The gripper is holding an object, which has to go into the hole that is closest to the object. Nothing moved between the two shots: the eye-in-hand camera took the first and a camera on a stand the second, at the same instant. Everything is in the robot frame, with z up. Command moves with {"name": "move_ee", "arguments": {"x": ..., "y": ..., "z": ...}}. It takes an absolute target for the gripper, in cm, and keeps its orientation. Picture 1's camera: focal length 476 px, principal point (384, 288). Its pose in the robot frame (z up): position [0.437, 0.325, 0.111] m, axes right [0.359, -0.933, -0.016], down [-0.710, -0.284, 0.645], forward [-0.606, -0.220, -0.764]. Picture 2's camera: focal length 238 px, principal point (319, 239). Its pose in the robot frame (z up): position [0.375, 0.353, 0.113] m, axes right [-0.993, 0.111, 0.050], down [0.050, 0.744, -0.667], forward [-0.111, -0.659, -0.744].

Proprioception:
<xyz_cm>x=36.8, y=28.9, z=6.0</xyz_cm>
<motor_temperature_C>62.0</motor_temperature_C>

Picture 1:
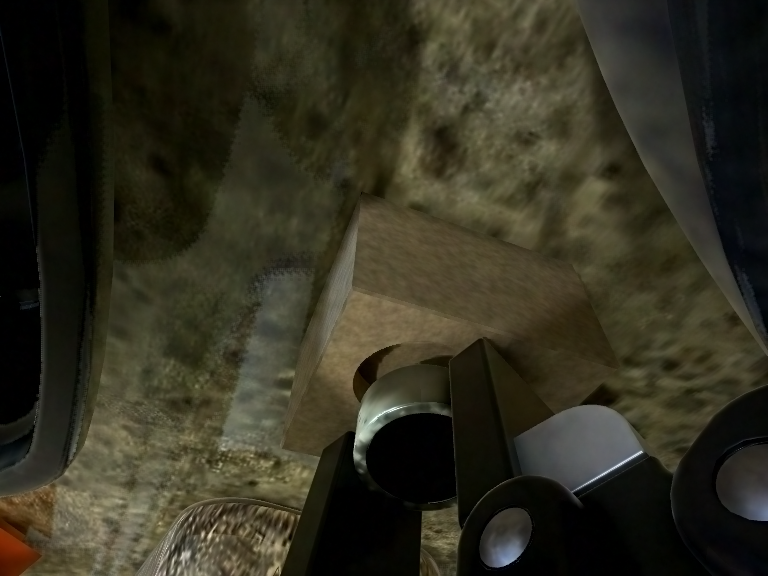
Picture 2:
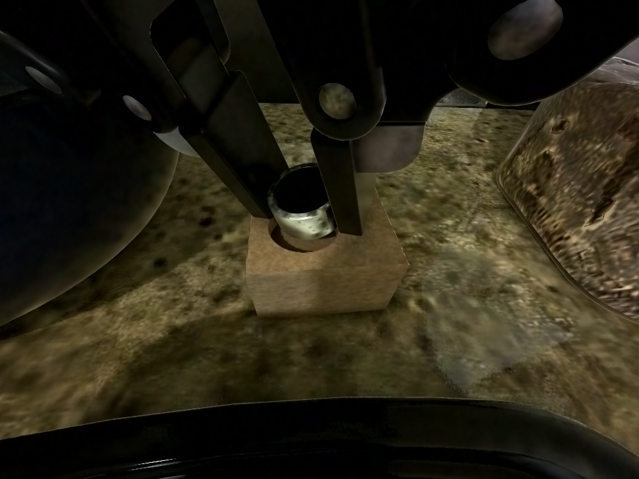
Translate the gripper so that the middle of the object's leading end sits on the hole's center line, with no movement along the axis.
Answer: {"name": "move_ee", "arguments": {"x": 37.1, "y": 29.1, "z": 6.0}}

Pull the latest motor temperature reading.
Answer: 62.0 C
